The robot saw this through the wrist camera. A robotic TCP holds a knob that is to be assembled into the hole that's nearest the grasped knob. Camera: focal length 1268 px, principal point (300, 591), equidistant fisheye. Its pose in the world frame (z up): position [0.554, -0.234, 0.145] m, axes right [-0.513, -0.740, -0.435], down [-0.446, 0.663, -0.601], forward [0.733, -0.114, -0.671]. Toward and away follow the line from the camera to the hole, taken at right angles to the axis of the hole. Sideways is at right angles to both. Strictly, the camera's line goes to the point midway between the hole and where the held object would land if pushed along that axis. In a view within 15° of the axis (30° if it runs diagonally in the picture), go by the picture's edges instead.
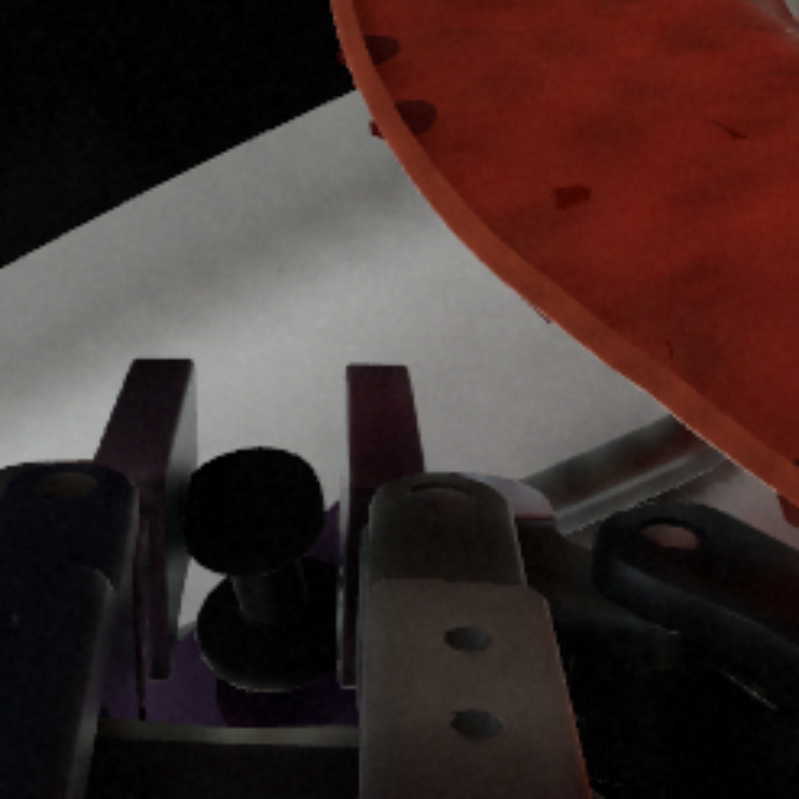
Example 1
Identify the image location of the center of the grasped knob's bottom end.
(281, 630)

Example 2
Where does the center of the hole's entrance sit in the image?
(296, 664)

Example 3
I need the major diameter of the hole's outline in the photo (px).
182 px

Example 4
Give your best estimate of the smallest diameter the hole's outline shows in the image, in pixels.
128 px

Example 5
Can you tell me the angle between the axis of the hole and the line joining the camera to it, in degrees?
45°

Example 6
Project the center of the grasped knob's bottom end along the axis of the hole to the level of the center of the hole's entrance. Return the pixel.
(298, 652)

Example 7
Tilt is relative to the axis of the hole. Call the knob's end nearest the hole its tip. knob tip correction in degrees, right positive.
16

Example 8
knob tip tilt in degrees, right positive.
-16

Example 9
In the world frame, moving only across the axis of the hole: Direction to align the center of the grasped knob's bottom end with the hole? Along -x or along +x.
-x

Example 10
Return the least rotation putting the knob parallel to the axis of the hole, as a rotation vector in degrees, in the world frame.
[-15, 7, 0]

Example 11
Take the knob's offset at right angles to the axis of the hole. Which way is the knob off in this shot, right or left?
It's off to the right.

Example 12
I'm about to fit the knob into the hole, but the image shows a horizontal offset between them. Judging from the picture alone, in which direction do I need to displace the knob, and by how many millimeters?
Left, 1.1 mm.

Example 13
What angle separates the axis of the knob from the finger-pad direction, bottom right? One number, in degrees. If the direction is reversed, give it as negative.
11
